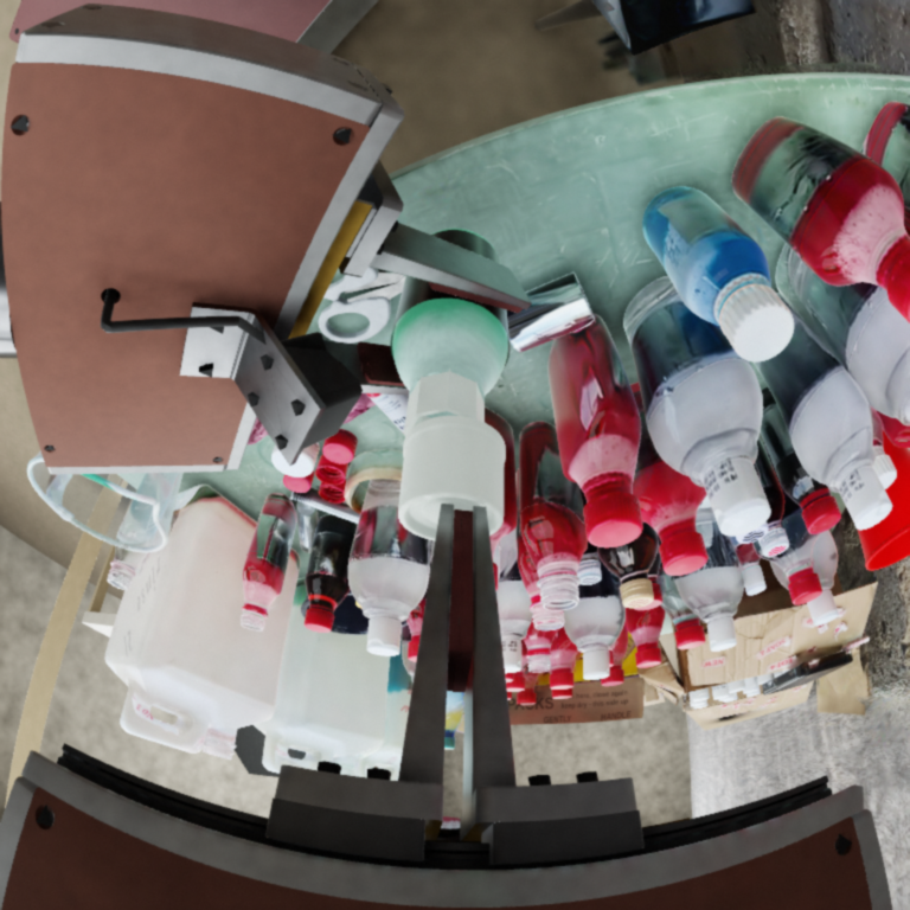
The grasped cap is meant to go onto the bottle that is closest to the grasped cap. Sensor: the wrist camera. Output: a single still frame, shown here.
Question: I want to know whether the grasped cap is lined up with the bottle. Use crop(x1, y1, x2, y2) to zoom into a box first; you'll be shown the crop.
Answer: crop(380, 350, 560, 530)
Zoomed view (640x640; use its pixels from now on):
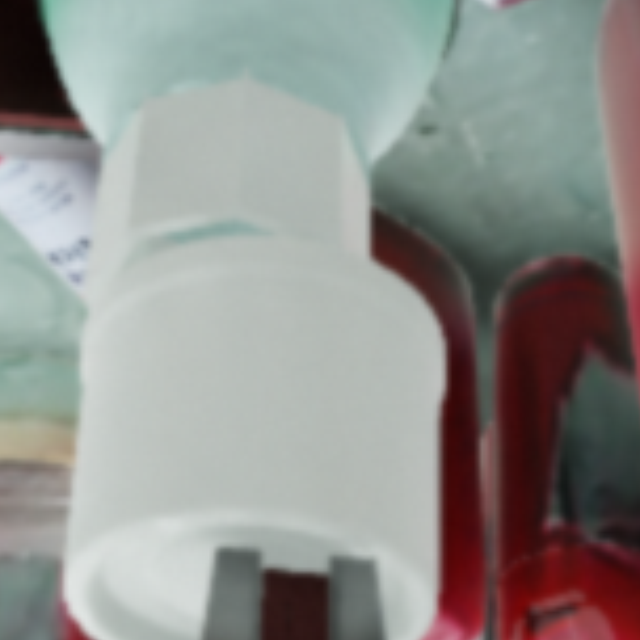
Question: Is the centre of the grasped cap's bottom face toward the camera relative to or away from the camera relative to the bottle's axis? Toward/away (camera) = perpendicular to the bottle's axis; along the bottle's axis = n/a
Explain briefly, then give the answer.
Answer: Leading end at (264, 343), bottle at (227, 310)
Gap along the axis ≈ 5.3 mm
Pushed straight on, it lands at (266, 297)
Its miss has a component of 14.3 px toward the camera
Scale that way ≈ 7.52 px/mm
Offset = 14.3 / 7.52 = 1.9 mm
Final answer: toward
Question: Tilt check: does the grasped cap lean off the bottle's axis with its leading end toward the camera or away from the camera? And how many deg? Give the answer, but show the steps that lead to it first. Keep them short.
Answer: If it were straight, the grasped cap would be seen about 49° from end-on
It's seen about 53° from end-on
Its tail end leans 53 - 49 = 4° away from the camera, so its leading end points toward the camera
Final answer: toward, 4°
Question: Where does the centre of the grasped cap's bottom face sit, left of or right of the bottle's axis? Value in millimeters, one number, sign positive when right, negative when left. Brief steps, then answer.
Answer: Leading end at (264, 343), bottle at (227, 310)
Gap along the axis ≈ 5.3 mm
Pushed straight on, it lands at (266, 297)
Its miss has a component of 38.5 px right
Scale that way ≈ 11.25 px/mm
Offset = 38.5 / 11.25 = 3.4 mm
Final answer: +3.4
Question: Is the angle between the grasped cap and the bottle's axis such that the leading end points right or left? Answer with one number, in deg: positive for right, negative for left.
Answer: +1
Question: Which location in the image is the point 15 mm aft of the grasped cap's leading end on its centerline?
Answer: (256, 490)
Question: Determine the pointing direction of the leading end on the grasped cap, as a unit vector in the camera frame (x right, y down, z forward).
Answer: [0.04, -0.81, 0.59]
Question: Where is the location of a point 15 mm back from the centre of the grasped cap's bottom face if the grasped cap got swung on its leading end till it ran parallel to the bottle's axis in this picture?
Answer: (258, 484)
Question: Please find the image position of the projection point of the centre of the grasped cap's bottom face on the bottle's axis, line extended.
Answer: (224, 355)
